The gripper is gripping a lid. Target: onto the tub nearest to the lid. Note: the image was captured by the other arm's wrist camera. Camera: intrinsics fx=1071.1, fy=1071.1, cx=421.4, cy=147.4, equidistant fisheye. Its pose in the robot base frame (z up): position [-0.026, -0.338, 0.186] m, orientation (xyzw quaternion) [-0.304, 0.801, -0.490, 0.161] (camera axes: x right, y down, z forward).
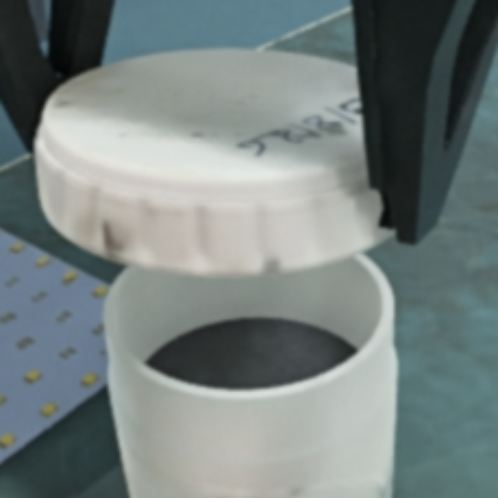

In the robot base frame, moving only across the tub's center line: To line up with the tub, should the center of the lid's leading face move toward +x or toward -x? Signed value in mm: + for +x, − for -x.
2
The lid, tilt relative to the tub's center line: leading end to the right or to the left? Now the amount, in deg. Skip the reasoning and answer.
Left, 2.5°
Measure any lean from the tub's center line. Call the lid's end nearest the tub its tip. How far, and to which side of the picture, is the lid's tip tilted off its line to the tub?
2.5° to the left
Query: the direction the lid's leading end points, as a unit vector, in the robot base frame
[-0.05, 0.10, -0.99]
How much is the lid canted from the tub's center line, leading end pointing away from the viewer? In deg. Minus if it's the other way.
-5.9
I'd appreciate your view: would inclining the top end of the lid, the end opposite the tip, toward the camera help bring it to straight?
Yes
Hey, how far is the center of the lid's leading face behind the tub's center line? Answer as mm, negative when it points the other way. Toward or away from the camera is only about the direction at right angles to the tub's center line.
-4
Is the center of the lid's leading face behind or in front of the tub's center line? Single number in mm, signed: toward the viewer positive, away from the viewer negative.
4
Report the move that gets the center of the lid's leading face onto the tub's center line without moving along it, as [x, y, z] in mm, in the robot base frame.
[1.8, -4.2, 0.0]
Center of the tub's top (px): (247, 302)
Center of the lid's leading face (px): (229, 189)
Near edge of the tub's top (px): (255, 399)
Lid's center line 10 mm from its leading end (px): (228, 133)
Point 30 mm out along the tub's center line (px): (240, 157)
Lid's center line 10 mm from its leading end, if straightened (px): (226, 135)
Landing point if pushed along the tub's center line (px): (237, 316)
